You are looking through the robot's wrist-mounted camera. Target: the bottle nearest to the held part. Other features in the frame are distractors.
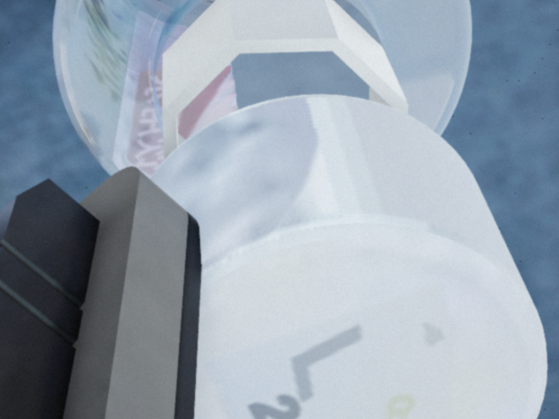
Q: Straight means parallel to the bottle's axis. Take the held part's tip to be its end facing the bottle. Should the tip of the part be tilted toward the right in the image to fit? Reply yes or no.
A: yes

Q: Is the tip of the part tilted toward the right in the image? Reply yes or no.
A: no

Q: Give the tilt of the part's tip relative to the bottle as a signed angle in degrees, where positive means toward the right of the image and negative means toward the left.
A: -2°

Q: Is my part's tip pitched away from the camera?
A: No.

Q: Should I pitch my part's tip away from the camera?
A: Yes.

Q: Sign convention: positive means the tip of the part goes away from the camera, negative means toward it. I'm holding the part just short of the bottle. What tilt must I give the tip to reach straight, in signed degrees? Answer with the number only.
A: 6
